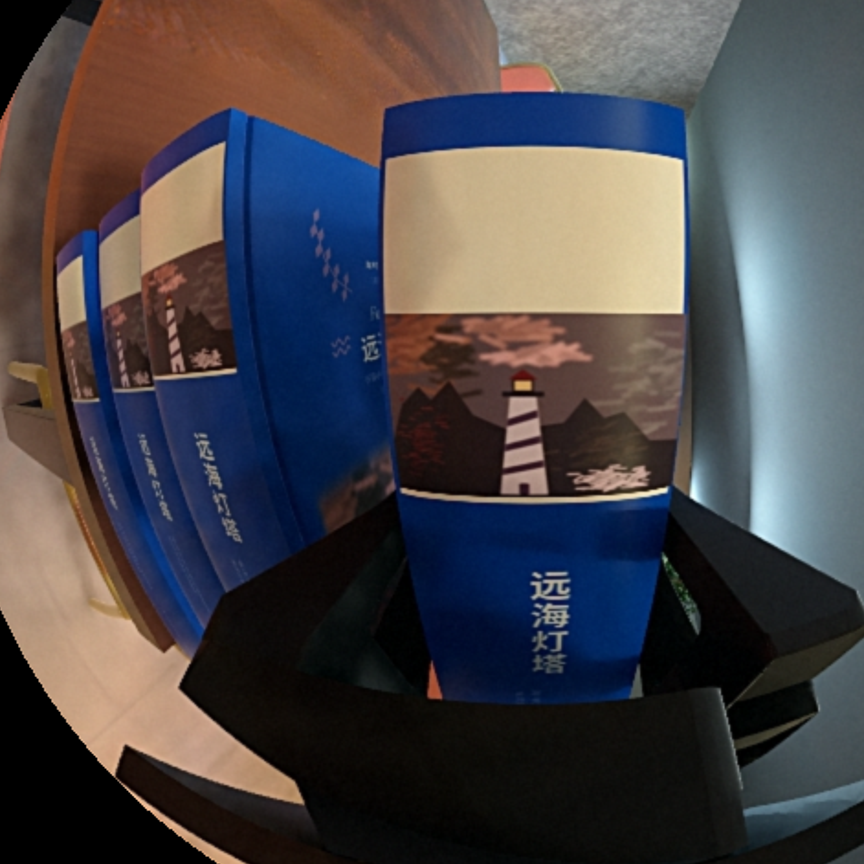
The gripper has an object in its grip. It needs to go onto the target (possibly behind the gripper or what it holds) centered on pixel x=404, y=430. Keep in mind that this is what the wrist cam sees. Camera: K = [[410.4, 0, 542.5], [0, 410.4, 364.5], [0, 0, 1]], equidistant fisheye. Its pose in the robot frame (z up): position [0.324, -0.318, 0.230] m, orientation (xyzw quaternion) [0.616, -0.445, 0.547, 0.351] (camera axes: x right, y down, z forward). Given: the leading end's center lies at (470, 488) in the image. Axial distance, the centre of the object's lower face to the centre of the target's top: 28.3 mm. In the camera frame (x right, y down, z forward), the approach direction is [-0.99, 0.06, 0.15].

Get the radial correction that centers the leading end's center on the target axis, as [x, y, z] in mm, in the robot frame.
[22.1, 4.2, 0.0]
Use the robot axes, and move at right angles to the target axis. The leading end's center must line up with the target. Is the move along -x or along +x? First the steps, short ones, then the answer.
Move toward the bottom of the picture ≈ -22.5 mm, along [-0.99, -0.14, 0.00]
Move to the far side ≈ -1.0 mm, along [0.14, -0.99, 0.00]
x: -22.5 × -0.99 + -1.0 × 0.14 = 22.1 mm
So: +x
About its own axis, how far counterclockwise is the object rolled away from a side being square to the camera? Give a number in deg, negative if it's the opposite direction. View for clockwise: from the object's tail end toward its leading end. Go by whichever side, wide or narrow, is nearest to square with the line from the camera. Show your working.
Across its leading end, its midline runs from (461, 196) to (487, 660)
Square to the camera, that would run from (480, 246) to (476, 729)
So it's rolled about 29° counterclockwise
So: 29
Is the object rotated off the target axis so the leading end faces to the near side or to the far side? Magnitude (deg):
near side, 10°
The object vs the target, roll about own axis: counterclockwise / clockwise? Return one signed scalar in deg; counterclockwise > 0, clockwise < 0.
1
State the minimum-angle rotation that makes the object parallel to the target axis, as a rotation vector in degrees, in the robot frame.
[-11, -1, 0]
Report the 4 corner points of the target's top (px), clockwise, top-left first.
(230, 105), (446, 200), (487, 540), (391, 741)
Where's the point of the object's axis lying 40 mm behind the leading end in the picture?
(575, 488)
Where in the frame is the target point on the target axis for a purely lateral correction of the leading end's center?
(468, 429)
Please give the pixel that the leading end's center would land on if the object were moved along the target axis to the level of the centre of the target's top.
(404, 485)
